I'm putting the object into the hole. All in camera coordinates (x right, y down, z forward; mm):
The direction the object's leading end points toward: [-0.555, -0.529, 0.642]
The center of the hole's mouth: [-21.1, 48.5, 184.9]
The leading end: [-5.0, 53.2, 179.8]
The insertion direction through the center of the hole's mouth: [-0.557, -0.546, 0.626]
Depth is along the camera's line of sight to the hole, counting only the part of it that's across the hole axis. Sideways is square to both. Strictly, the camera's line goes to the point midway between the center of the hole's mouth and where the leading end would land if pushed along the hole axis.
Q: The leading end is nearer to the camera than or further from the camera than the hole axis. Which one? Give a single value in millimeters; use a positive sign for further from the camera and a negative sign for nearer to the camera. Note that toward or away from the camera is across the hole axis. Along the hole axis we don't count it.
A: 2.9
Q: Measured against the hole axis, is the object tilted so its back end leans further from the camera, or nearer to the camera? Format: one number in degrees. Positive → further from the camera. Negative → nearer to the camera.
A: -1
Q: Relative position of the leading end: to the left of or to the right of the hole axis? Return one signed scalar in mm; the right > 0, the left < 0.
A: 9.1
